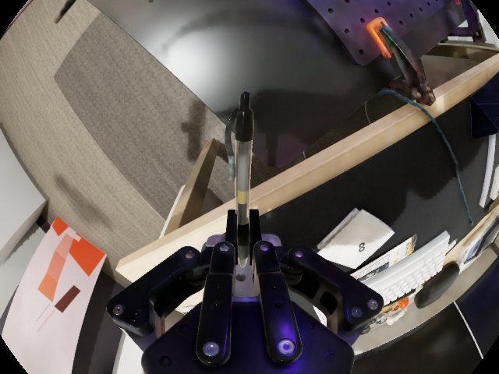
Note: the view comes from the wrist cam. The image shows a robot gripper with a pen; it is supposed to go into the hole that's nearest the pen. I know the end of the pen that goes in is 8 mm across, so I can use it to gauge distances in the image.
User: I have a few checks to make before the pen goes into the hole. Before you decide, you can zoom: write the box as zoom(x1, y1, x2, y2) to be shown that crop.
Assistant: zoom(200, 220, 300, 320)
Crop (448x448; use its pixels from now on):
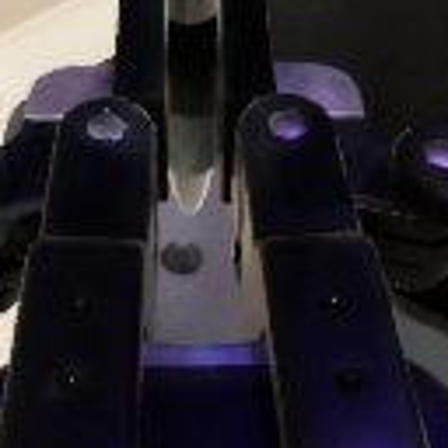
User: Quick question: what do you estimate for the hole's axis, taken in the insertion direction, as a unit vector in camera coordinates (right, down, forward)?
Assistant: [-0.01, 0.86, 0.51]
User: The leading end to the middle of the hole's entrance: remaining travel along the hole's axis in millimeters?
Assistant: 22.1 mm
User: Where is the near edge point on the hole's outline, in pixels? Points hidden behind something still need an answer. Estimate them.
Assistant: [182, 275]
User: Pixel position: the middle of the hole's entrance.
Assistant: [181, 257]
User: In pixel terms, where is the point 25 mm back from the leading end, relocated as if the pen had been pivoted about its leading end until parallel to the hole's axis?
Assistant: [187, 128]
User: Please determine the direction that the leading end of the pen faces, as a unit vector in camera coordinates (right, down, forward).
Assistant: [-0.03, 0.86, 0.51]
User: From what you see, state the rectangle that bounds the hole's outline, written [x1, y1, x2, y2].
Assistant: [159, 240, 203, 275]
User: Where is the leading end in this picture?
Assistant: [189, 207]
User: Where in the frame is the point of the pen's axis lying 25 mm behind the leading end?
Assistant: [190, 128]
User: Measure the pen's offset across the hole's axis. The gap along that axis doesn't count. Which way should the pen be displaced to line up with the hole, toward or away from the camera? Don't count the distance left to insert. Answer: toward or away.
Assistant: away
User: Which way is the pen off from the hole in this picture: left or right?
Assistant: right
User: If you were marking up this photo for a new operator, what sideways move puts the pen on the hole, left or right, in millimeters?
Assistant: Left, 2.0 mm
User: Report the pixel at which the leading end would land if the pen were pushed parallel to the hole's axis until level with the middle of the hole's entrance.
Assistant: [191, 264]
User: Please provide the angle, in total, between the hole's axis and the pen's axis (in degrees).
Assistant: 1
